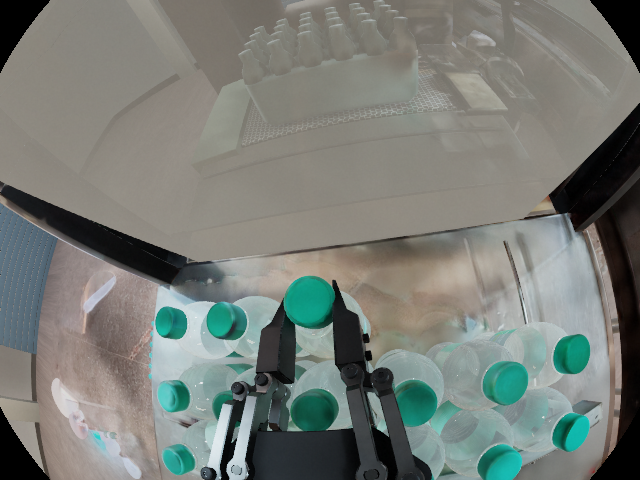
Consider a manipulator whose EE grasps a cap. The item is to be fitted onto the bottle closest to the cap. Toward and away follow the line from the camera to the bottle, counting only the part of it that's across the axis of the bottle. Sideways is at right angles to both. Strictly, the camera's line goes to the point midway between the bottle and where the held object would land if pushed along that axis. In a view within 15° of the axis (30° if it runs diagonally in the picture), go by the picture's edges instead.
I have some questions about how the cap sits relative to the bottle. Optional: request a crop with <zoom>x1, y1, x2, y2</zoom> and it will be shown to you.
<zoom>250, 250, 370, 370</zoom>
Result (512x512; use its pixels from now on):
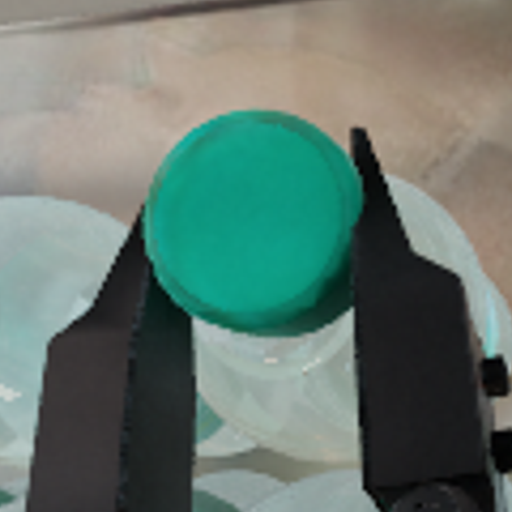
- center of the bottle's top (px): [246, 278]
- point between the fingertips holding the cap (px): [268, 153]
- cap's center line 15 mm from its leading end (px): [251, 218]
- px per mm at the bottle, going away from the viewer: 5.9
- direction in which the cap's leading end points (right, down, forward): [0.24, 0.39, 0.89]
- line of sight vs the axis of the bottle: 18 degrees
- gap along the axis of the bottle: 15.5 mm
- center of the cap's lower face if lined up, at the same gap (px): [216, 265]
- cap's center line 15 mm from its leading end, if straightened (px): [251, 217]
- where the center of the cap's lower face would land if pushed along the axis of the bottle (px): [305, 250]
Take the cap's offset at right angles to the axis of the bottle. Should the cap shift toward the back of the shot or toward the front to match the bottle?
Toward the back
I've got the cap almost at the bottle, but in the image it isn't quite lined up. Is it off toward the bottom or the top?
top
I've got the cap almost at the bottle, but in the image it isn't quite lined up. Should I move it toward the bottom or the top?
bottom
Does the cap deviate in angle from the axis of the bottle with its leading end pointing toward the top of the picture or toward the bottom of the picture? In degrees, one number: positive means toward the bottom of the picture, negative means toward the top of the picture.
-1
